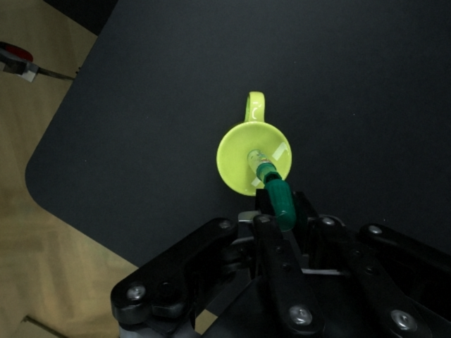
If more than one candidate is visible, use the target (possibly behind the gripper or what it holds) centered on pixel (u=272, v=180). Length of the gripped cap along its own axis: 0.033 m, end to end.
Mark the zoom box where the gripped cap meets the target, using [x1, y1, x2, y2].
[220, 150, 320, 250]
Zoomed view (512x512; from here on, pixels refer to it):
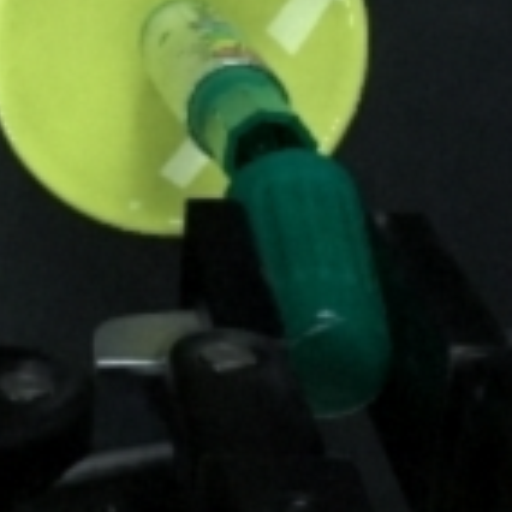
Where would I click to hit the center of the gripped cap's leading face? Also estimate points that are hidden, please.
(288, 205)
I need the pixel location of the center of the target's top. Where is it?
(270, 157)
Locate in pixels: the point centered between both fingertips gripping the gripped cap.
(290, 284)
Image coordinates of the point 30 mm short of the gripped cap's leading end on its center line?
(322, 358)
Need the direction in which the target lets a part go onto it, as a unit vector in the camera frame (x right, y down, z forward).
[0.02, -0.17, 0.99]
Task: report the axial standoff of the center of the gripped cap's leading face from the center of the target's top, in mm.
6.2 mm
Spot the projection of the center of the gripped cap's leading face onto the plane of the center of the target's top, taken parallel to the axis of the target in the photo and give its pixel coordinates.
(280, 194)
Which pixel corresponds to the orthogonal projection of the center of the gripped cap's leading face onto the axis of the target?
(278, 167)
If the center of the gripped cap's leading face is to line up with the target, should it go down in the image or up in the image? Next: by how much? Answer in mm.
up, 5.0 mm
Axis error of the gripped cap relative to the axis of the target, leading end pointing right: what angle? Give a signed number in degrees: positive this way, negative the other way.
2
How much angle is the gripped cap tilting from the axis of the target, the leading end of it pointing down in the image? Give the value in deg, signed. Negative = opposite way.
-19
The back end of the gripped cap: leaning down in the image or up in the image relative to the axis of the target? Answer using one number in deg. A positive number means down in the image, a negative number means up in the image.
19
